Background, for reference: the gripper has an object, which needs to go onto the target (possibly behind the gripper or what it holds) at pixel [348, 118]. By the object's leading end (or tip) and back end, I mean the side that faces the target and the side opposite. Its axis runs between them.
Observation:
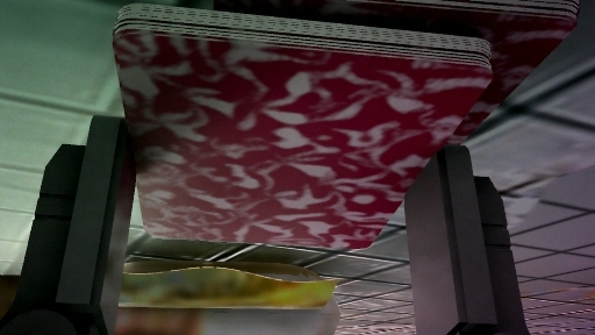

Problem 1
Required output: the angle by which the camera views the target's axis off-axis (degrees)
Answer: 67

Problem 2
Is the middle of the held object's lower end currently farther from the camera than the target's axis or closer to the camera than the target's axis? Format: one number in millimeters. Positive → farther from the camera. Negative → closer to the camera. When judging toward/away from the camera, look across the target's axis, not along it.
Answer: -1.6

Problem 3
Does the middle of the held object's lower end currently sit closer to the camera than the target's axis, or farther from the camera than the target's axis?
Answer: closer

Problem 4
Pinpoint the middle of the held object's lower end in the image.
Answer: (278, 152)

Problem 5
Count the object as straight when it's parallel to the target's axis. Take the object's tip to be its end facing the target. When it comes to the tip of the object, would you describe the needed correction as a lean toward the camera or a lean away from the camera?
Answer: Toward

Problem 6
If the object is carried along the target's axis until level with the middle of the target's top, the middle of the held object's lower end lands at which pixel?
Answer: (279, 115)

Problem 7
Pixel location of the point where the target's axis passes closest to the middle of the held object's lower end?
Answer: (348, 155)

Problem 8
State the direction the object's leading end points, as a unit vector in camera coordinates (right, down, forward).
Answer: [0.01, -0.90, 0.43]

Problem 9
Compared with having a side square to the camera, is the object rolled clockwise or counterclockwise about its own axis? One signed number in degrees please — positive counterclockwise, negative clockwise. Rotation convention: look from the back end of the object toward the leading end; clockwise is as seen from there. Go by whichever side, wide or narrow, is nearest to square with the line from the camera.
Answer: -6
